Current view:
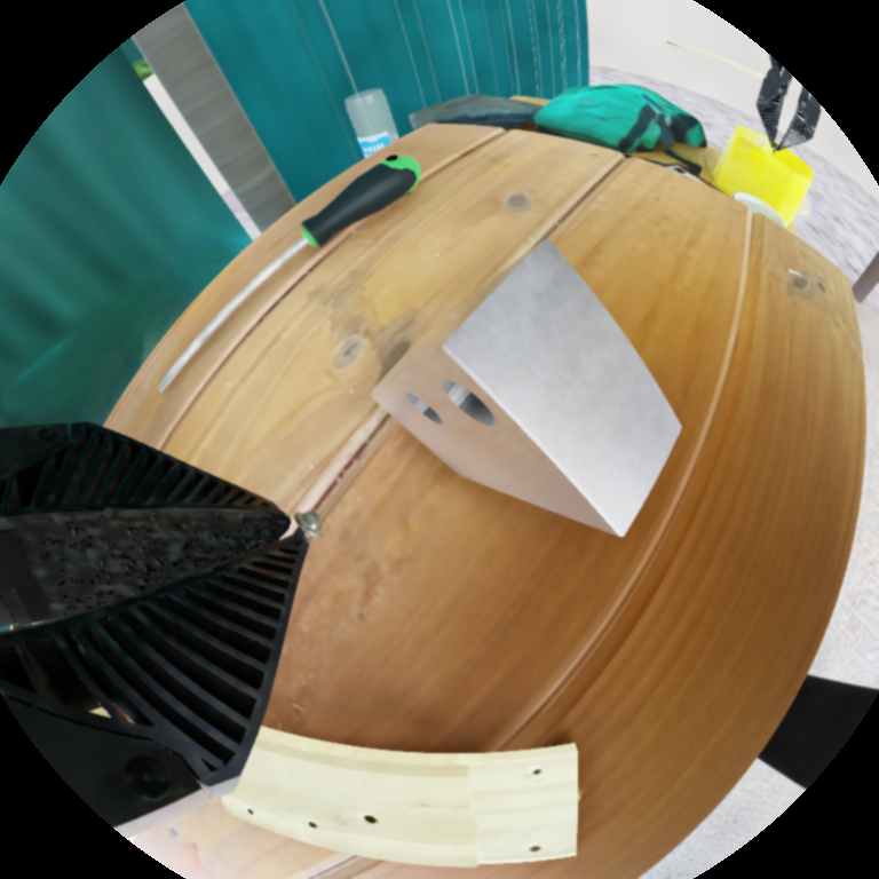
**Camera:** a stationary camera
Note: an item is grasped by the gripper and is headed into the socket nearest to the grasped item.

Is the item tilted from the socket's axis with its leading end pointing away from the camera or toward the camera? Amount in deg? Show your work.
Leading end at [318, 514]
10 mm back along its center line: [292, 547]
If it were straight, that would be at [291, 546]
The difference has a component of 0.3 px away from the camera
At about 1.43 px/mm, that's 0.3 / 1.43 = 0.2 mm
Its back end leans asin(0.2 / 10) = 1° that way, so its leading end points toward the camera
Final answer: 1 degree toward

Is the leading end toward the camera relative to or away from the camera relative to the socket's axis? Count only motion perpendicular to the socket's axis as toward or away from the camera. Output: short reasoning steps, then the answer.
Leading end at [318, 514], socket at [424, 408]
Gap along the axis ≈ 33.7 mm
Pushed straight in, it lands at [414, 398]
Its miss has a component of 1.9 px toward the camera
Scale that way ≈ 0.91 px/mm
Offset = 1.9 / 0.91 = 2.1 mm
Final answer: toward

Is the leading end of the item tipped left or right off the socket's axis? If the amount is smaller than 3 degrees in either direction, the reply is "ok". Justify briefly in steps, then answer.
Leading end at [318, 514]
10 mm back along its center line: [292, 547]
If it were straight, that would be at [291, 546]
The difference has a component of 0.6 px right
At about 4.46 px/mm, that's 0.6 / 4.46 = 0.1 mm
Its back end leans asin(0.1 / 10) = 1° that way, so its leading end points left
Final answer: ok
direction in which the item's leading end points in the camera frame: [0.62, -0.77, 0.14]
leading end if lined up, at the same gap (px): [330, 521]
